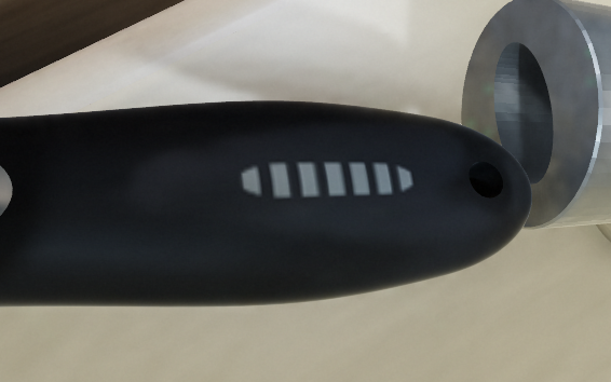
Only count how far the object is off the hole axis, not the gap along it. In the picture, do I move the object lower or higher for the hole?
Move it higher in the picture.
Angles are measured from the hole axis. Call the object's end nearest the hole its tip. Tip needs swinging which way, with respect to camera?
Toward the camera.
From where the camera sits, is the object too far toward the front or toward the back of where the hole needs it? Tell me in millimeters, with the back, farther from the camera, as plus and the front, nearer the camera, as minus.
-5.3 mm
